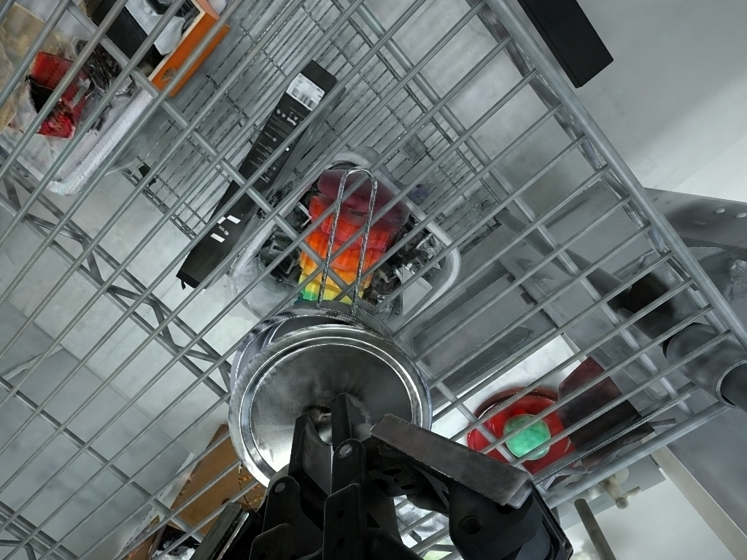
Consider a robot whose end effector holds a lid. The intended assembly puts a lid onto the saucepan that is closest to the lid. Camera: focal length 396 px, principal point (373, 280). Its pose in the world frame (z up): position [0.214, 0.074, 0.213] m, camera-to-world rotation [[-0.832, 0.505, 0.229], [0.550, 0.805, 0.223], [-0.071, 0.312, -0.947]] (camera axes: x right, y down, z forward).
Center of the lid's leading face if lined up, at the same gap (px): (311, 416)
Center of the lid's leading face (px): (332, 419)
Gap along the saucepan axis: 19.0 mm
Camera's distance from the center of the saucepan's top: 22.6 cm
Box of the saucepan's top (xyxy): [229, 309, 410, 467]

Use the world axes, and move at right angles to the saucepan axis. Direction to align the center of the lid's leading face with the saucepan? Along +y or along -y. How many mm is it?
6.8 mm -y
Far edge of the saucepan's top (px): (298, 463)

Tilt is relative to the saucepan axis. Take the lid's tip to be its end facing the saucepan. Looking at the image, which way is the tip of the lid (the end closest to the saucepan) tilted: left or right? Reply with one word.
left

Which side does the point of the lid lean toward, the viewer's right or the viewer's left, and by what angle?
The viewer's left, 6°
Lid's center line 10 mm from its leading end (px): (331, 431)
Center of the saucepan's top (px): (318, 394)

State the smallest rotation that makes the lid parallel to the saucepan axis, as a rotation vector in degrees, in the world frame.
[-1, 10, 0]
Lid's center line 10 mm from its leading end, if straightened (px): (328, 432)
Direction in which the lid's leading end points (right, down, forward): [-0.06, -0.21, 0.97]
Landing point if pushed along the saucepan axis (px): (338, 396)

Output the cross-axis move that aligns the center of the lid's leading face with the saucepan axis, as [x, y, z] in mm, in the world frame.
[8.3, -6.8, 0.0]
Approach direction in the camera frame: [0.07, -0.31, 0.95]

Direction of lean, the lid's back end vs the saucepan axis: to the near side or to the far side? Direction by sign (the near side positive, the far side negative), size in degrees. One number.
8

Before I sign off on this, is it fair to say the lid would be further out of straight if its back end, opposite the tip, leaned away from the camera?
No
